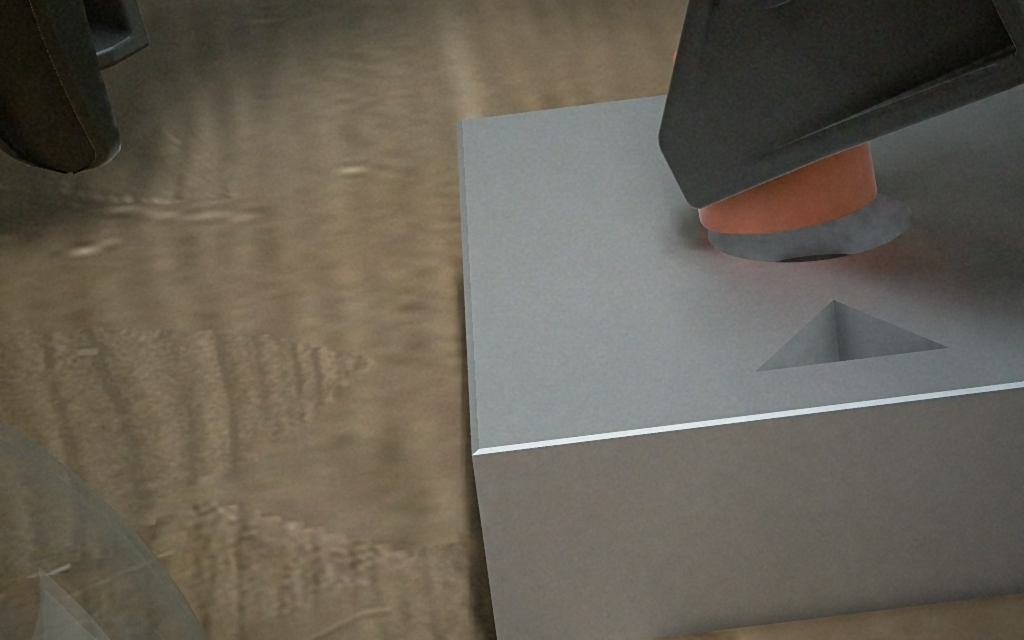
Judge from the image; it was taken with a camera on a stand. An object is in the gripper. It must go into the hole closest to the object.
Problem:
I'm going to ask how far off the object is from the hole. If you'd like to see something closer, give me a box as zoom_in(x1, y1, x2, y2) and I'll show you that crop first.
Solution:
zoom_in(550, 0, 950, 400)
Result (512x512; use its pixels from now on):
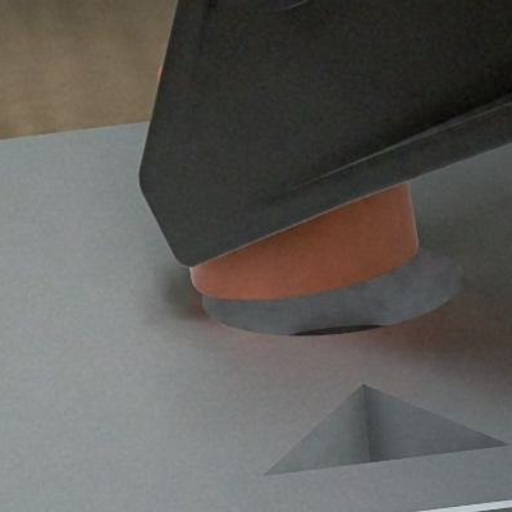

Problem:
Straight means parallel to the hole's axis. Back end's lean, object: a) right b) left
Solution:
b

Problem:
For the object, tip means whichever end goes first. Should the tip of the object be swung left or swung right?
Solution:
It should be swung left.

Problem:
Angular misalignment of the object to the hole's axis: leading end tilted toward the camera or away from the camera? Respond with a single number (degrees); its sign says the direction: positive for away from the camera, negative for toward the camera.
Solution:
-5

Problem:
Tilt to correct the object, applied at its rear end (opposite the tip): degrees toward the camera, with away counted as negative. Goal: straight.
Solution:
5°

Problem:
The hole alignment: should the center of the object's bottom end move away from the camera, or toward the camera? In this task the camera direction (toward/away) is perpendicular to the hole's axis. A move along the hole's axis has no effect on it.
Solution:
toward

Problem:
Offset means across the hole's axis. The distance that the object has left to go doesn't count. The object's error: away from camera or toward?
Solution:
Away from the camera.
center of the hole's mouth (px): [332, 287]
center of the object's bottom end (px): [305, 264]
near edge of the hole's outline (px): [337, 334]
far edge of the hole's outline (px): [327, 244]
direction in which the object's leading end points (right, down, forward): [0.18, 0.94, 0.28]
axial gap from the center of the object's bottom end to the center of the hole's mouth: 3 mm
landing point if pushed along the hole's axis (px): [307, 286]
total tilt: 6°
